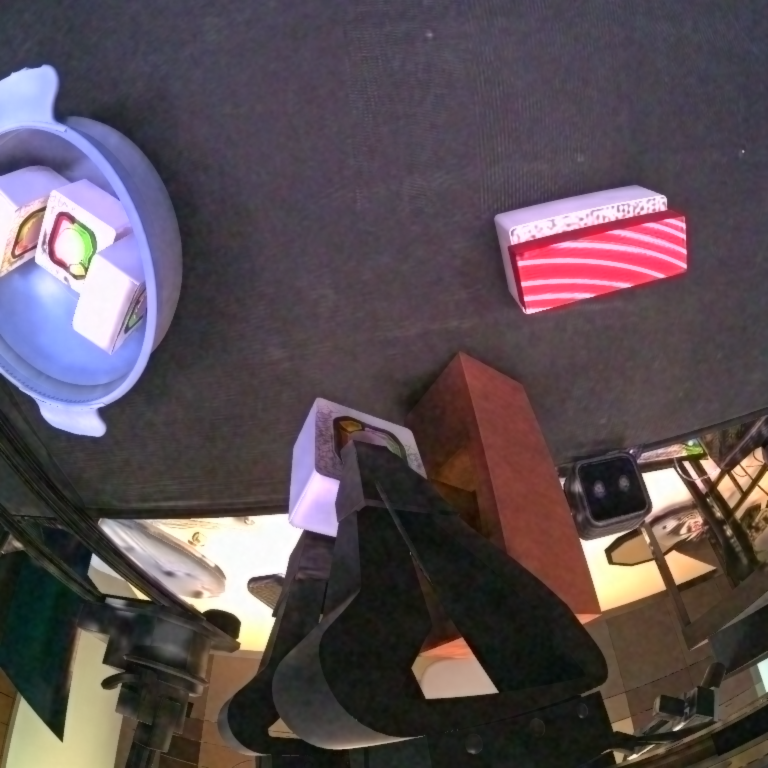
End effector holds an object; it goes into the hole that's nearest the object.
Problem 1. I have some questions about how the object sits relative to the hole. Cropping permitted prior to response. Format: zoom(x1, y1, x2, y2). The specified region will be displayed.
zoom(210, 320, 550, 660)
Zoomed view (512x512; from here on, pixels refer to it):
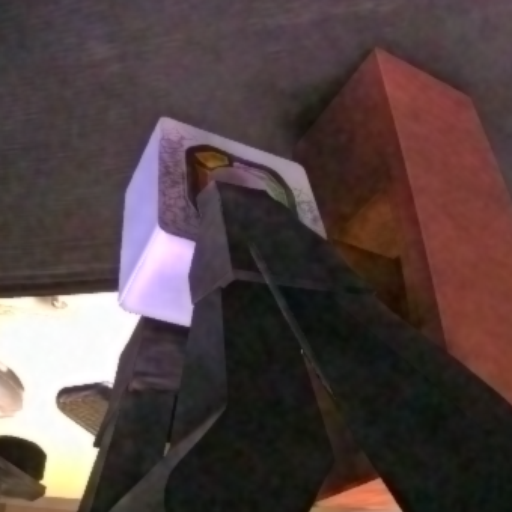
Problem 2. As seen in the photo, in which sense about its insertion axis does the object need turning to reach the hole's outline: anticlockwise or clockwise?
clockwise
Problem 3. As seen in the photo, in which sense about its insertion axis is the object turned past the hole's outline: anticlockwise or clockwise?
anticlockwise
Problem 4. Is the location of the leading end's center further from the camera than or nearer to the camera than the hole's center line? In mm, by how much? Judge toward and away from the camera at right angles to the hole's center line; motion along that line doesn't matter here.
nearer, 2 mm
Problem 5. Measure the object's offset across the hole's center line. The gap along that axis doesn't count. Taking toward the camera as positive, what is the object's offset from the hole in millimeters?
2 mm
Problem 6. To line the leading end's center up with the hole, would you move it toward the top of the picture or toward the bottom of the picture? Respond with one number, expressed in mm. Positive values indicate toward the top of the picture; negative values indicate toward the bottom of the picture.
-1
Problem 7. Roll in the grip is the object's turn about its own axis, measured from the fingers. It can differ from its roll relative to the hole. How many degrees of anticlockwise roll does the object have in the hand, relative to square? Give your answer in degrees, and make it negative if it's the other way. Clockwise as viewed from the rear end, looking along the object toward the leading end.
6
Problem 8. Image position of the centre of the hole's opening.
(366, 276)
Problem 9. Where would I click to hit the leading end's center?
(296, 251)
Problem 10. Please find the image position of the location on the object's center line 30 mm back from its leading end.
(170, 214)
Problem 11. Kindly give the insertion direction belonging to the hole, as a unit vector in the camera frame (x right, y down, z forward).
[0.87, 0.39, 0.31]
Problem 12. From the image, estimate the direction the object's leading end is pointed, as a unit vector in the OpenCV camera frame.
[0.88, 0.34, 0.32]
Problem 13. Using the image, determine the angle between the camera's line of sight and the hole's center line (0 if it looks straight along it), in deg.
56°
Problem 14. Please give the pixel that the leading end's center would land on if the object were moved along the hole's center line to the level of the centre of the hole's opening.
(371, 275)
